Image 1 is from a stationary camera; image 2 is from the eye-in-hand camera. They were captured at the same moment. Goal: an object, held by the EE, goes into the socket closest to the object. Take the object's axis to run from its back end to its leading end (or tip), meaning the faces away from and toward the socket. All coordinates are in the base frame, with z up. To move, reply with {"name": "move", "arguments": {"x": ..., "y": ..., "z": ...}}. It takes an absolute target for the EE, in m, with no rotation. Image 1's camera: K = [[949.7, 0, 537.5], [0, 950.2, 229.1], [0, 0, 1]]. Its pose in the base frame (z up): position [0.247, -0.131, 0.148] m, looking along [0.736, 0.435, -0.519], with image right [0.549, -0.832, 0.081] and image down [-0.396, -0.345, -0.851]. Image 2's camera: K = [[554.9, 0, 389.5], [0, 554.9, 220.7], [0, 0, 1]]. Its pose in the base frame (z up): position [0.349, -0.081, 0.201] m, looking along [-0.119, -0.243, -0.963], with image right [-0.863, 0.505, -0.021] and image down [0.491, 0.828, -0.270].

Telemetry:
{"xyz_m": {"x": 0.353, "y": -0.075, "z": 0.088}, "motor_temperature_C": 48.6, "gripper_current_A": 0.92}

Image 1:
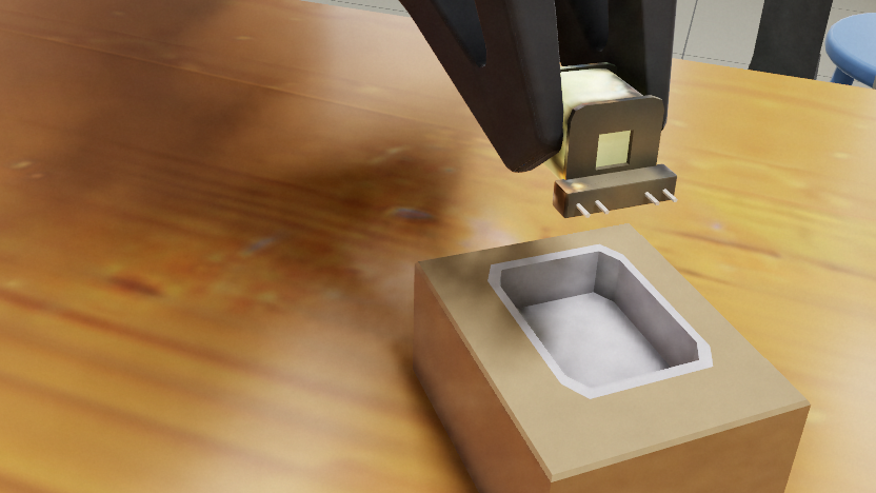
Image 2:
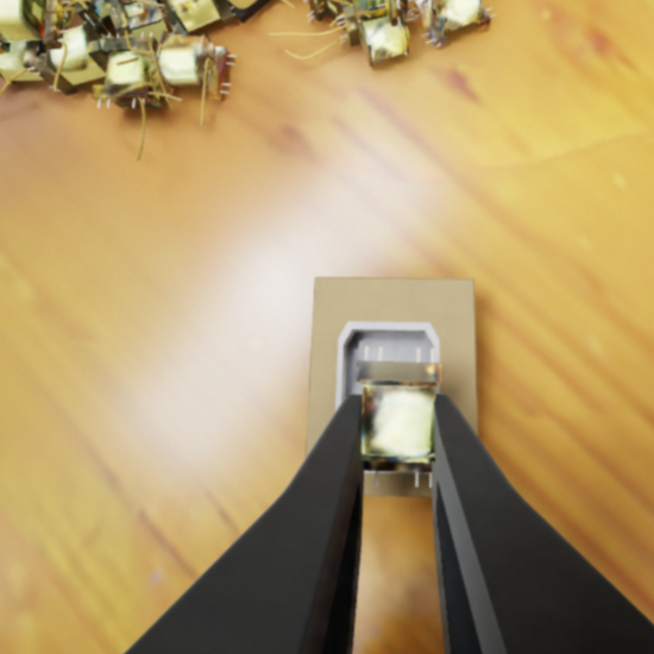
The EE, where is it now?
{"x": 0.353, "y": -0.075, "z": 0.088}
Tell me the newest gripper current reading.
0.92 A
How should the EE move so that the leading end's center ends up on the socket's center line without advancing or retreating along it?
{"name": "move", "arguments": {"x": 0.354, "y": -0.079, "z": 0.088}}
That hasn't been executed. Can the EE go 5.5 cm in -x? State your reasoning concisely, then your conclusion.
Now at {"x": 0.353, "y": -0.075, "z": 0.088}
Move by {"x": -0.055, "y": 0.000, "z": 0.000}
x: 0.353 - 0.055 = 0.298
y: -0.075 + 0.000 = -0.075
z: 0.088 + 0.000 = 0.088
So: {"name": "move", "arguments": {"x": 0.298, "y": -0.075, "z": 0.088}}
